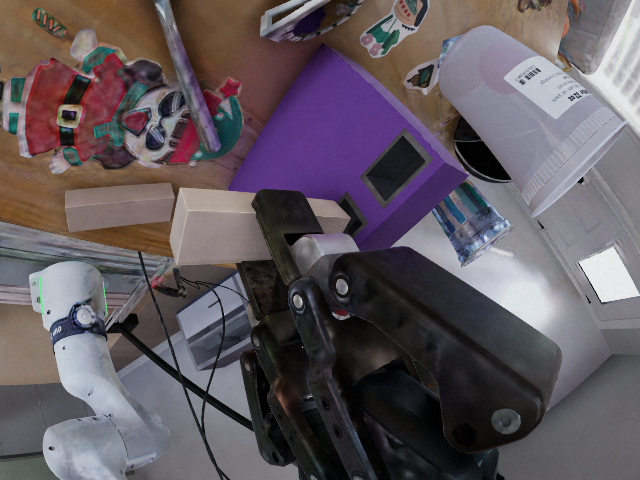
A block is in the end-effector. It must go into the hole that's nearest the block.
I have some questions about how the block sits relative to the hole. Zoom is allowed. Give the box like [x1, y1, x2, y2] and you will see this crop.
[150, 100, 410, 360]
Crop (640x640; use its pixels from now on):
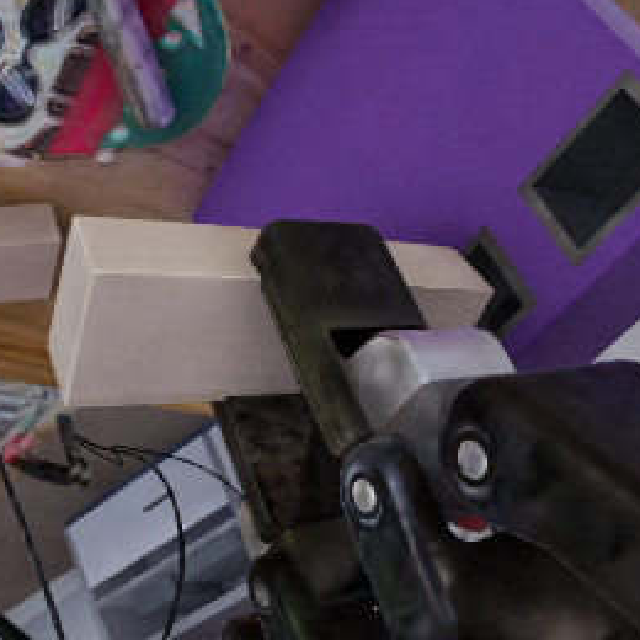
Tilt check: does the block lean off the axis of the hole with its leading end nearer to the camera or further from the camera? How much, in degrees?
Nearer, 6°
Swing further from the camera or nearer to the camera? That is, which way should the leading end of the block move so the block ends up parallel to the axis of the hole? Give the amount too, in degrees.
Further, 6°
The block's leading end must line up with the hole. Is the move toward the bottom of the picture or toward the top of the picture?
Up
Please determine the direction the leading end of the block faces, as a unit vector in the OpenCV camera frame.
[0.76, -0.01, 0.66]
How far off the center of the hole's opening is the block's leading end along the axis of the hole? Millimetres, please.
7 mm
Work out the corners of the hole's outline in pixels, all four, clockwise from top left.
(480, 241), (523, 305), (443, 384), (406, 322)
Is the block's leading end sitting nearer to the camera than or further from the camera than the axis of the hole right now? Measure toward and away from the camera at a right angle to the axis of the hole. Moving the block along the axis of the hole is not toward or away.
Nearer
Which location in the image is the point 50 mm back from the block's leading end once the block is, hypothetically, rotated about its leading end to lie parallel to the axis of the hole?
(234, 323)
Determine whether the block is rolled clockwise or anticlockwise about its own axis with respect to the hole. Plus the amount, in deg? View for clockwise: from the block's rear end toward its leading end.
Anticlockwise, 14°
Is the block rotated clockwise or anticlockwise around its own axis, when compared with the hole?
Anticlockwise
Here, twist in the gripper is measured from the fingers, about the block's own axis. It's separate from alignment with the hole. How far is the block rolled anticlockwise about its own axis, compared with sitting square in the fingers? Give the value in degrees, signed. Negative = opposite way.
+15
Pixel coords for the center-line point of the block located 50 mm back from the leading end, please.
(217, 314)
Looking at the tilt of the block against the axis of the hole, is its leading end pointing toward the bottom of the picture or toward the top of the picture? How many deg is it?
Down, 2°
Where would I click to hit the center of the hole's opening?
(461, 314)
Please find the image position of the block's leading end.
(446, 318)
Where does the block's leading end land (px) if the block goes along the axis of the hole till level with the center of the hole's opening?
(468, 317)
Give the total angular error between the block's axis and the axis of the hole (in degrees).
6°
